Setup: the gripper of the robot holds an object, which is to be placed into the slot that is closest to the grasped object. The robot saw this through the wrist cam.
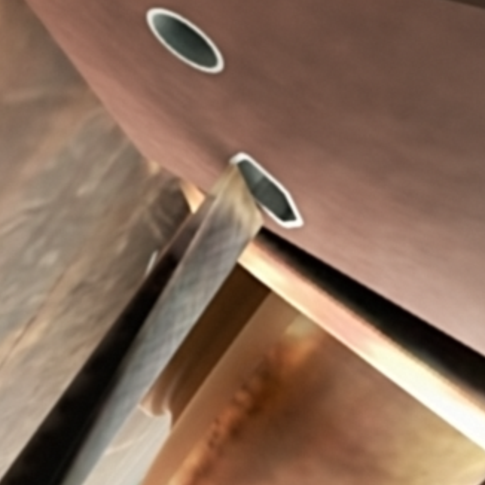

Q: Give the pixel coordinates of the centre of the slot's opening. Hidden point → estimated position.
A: (266, 192)
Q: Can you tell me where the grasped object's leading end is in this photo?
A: (248, 194)
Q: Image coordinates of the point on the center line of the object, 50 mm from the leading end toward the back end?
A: (42, 481)
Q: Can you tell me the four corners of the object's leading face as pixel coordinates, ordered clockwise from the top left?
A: (228, 161), (237, 164), (265, 223), (257, 219)
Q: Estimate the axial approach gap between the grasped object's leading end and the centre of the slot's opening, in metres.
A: 0.0009 m
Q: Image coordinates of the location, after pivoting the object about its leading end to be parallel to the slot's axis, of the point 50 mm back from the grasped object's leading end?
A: (23, 454)
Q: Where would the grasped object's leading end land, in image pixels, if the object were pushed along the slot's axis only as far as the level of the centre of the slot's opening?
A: (252, 189)
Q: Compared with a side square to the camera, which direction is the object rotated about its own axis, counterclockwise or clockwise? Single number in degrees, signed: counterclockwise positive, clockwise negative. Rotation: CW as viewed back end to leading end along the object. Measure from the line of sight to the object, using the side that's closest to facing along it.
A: 28
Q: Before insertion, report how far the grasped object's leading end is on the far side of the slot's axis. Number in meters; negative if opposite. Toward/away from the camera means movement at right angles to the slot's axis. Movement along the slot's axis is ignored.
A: 0.0028
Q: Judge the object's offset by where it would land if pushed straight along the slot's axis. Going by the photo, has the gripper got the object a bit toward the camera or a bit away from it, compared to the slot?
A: A bit away from the camera, 2.8 mm.
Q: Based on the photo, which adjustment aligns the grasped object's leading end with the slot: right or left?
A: right
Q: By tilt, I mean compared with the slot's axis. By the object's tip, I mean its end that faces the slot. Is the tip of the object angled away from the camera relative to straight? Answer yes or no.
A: yes
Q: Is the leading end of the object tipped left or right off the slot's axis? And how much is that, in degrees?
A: left, 5°
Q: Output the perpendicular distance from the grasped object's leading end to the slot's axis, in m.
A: 0.0033 m
